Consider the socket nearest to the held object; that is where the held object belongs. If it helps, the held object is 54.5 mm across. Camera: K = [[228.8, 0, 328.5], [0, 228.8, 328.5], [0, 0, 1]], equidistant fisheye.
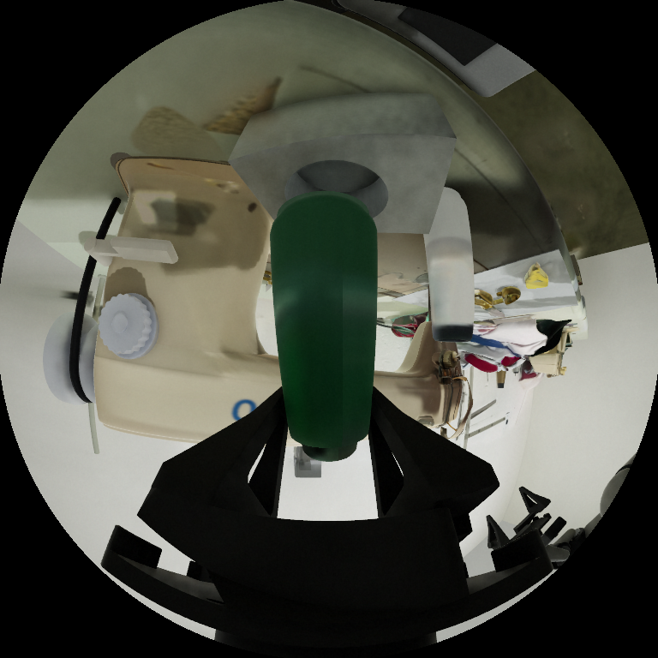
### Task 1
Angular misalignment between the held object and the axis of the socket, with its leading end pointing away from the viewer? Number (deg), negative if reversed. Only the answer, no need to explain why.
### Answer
-4

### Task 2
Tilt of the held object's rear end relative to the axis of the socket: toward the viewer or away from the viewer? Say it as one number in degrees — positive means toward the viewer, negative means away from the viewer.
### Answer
-4

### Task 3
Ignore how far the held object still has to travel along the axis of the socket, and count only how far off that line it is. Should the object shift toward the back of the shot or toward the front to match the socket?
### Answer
Toward the front

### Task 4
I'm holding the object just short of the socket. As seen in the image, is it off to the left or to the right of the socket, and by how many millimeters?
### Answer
To the left, 6 mm

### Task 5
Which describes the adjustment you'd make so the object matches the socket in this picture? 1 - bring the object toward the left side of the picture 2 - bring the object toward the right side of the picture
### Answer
2

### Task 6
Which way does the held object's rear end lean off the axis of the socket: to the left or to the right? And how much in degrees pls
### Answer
6 deg right

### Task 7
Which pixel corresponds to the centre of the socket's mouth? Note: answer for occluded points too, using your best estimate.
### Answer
x=336, y=197

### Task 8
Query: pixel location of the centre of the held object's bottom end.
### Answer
x=323, y=218

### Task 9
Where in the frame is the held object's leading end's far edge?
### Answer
x=322, y=237

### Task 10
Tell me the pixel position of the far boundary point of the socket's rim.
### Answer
x=333, y=225

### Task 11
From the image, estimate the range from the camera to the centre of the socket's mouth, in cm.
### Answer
13.1 cm

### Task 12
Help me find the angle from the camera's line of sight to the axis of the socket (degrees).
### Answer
49

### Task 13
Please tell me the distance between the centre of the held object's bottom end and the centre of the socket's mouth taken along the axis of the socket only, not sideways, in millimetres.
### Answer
13

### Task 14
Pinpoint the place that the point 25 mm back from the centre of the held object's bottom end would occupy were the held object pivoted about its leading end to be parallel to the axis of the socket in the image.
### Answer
x=319, y=259

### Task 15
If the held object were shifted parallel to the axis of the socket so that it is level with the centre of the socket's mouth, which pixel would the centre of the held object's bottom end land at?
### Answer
x=324, y=200

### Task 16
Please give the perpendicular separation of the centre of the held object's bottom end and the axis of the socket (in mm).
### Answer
7
